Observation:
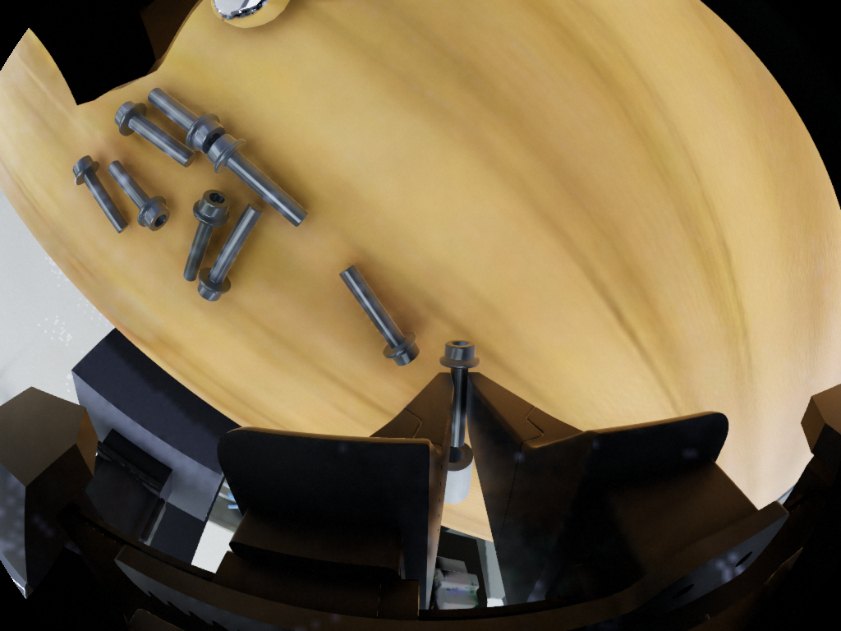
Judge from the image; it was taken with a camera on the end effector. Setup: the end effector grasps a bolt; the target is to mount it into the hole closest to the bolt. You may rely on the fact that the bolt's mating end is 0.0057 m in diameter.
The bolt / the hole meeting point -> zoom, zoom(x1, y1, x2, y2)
zoom(410, 350, 530, 470)
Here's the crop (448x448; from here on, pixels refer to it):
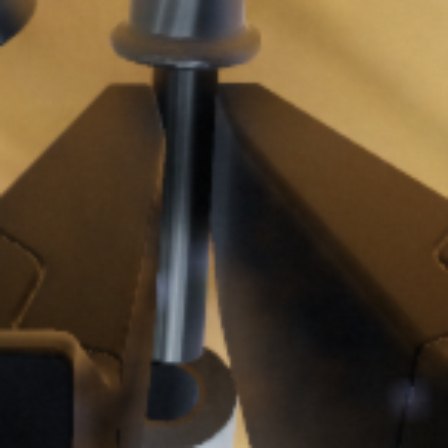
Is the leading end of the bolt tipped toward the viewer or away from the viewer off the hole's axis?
Toward
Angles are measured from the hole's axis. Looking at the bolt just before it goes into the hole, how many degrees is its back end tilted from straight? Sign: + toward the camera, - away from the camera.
-21°
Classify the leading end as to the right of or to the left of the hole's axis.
Right
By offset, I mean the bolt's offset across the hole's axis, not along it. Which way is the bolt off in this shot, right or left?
It's off to the right.
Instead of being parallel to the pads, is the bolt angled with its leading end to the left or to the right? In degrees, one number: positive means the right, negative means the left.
0
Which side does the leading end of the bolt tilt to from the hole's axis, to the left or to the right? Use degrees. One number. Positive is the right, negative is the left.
-1
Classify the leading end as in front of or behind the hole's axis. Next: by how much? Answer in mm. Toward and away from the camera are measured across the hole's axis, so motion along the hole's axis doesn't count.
Behind, 1 mm
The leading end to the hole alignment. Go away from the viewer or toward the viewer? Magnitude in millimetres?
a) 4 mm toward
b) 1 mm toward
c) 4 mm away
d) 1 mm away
b
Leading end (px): (173, 350)
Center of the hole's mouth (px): (163, 392)
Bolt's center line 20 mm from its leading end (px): (182, 156)
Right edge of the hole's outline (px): (199, 393)
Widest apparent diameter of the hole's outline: 73 px
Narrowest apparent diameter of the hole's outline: 57 px
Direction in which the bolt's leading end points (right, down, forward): [0.00, 0.99, 0.17]
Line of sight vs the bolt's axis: 58°
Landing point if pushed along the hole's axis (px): (171, 380)
